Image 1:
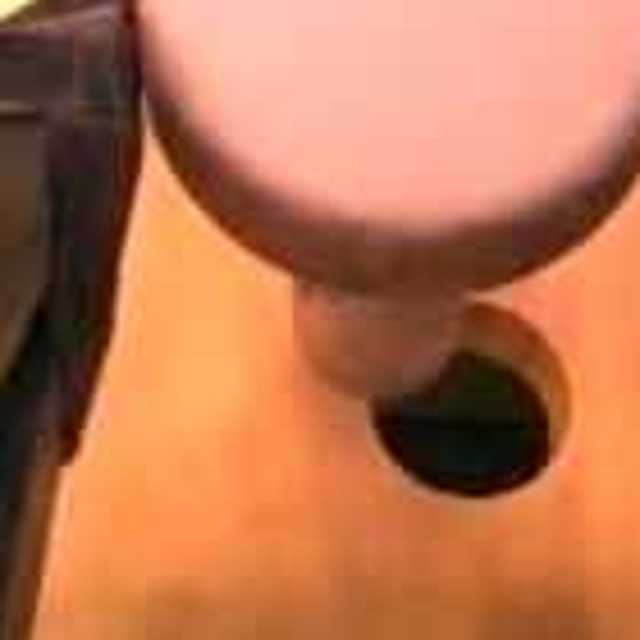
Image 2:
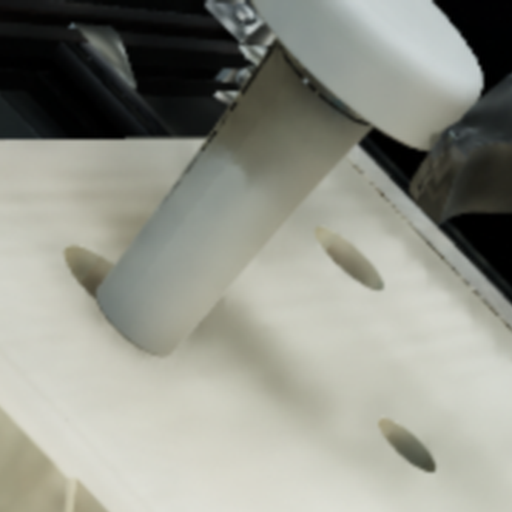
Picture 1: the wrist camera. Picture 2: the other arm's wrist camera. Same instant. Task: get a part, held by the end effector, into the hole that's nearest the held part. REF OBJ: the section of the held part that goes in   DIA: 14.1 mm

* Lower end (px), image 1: [375, 320]
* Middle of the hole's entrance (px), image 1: [470, 397]
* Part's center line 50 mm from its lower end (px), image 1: [406, 25]
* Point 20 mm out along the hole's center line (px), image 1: [493, 306]
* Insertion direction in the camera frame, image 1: [-0.02, 0.54, 0.84]
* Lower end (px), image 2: [133, 323]
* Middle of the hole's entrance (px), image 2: [110, 286]
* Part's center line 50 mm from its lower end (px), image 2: [362, 33]
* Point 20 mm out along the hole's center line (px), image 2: [195, 175]
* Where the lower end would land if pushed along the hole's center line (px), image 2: [129, 327]
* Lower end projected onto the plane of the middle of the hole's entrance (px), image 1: [374, 324]

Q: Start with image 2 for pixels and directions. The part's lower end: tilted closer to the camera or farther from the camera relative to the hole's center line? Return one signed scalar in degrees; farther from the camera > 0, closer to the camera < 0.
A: 1

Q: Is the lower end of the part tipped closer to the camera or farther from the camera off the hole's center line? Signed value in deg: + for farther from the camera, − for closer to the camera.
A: 1

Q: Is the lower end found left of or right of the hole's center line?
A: Right

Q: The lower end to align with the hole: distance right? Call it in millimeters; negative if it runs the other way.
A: -5.7

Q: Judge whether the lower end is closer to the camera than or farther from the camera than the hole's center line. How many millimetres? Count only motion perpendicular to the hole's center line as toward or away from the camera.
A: Closer, 7.9 mm
